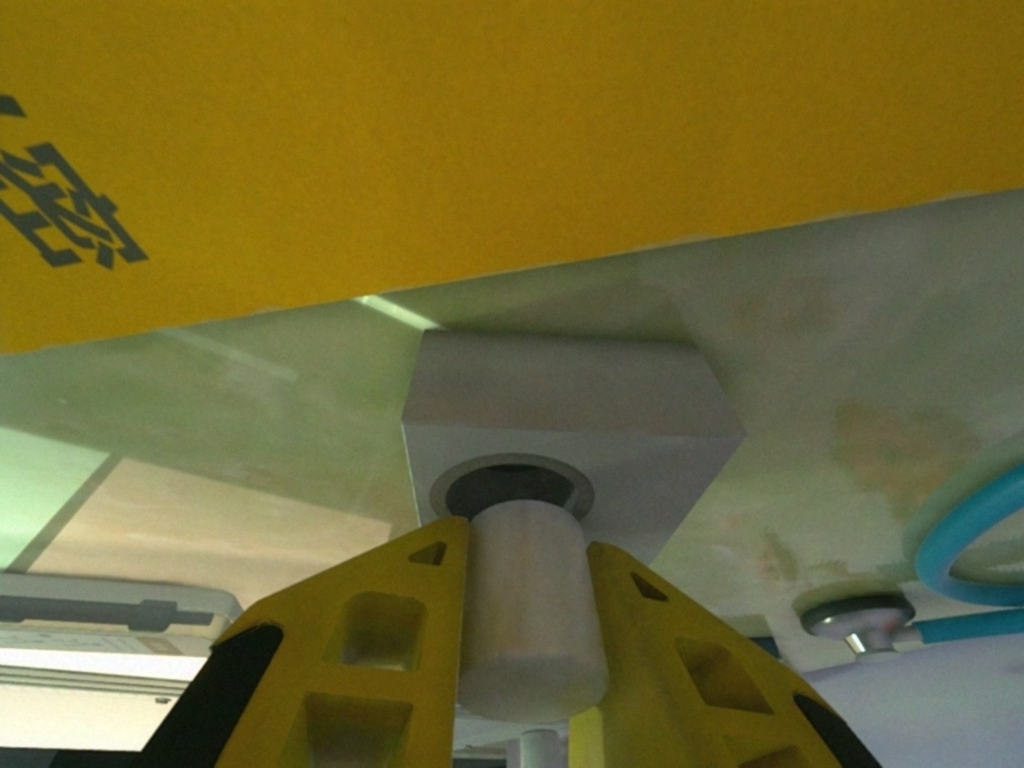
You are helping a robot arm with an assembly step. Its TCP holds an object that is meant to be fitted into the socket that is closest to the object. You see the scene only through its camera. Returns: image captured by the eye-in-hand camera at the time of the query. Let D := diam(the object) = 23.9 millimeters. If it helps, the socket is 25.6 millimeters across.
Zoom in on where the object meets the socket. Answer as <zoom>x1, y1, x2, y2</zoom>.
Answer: <zoom>400, 380, 730, 710</zoom>
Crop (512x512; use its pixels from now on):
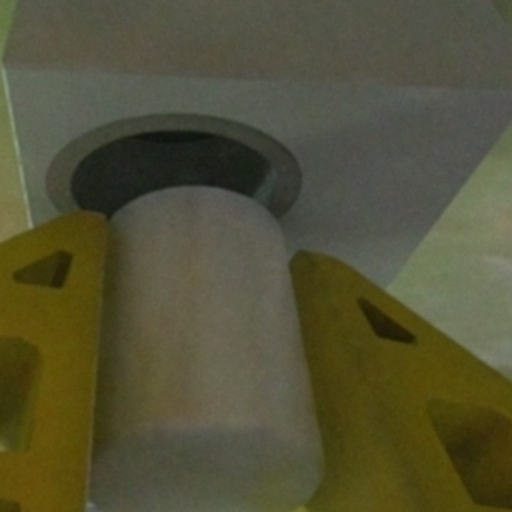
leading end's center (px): (191, 249)
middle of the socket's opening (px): (174, 190)
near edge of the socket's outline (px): (171, 129)
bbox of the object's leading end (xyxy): [99, 186, 283, 303]
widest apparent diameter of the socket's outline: 207 px
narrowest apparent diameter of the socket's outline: 109 px
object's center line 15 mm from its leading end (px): (195, 368)
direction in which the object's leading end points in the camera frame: [-0.01, -0.53, 0.85]
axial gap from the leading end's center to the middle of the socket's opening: 3 mm
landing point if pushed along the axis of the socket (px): (190, 226)
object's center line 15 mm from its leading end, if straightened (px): (195, 379)
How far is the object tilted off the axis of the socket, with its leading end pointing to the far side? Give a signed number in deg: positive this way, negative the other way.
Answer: +11.0
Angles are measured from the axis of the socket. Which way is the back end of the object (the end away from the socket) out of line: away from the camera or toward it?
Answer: Toward it
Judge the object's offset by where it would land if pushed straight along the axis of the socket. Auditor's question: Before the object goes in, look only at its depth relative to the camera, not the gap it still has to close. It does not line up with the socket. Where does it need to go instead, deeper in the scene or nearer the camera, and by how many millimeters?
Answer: Nearer the camera, 9 mm
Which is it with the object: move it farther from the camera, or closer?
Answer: Move it closer to the camera, 9 mm.
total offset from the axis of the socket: 10 mm
